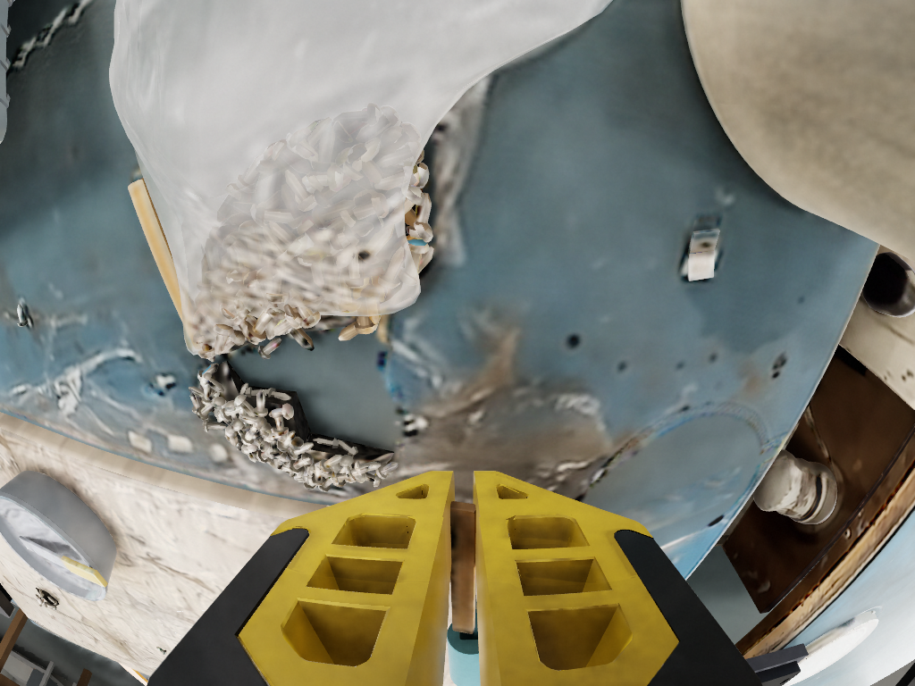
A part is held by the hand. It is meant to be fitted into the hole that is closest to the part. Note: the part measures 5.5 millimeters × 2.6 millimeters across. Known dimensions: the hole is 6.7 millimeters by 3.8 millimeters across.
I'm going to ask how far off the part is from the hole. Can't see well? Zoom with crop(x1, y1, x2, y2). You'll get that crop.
crop(380, 536, 530, 686)
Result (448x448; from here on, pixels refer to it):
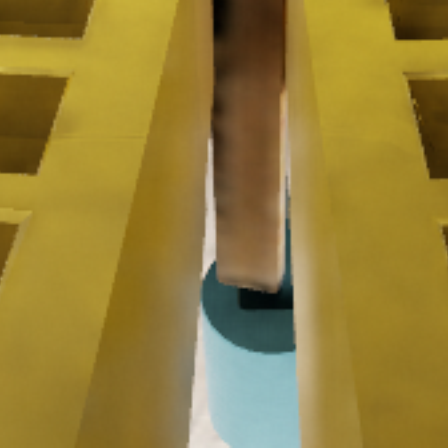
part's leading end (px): (250, 279)
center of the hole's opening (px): (272, 292)
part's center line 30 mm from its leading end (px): (248, 63)
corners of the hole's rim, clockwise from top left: (236, 276), (307, 275), (309, 308), (237, 310)
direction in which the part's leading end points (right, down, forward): [0.01, 0.92, 0.39]
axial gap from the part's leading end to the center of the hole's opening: 12.9 mm
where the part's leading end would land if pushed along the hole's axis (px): (250, 338)

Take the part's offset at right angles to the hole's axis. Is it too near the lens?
Yes

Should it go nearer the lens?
No

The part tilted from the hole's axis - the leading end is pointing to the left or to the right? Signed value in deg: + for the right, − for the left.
0

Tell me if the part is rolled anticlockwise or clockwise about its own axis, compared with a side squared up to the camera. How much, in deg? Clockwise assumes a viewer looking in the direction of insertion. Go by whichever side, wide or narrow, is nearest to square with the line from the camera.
clockwise, 13°

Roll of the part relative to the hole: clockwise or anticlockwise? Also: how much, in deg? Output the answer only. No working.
clockwise, 13°

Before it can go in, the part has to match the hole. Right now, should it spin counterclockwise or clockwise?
counterclockwise

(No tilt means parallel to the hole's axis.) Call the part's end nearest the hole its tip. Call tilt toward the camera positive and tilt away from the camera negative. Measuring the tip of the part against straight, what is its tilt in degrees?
+5°

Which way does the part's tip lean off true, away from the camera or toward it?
Toward
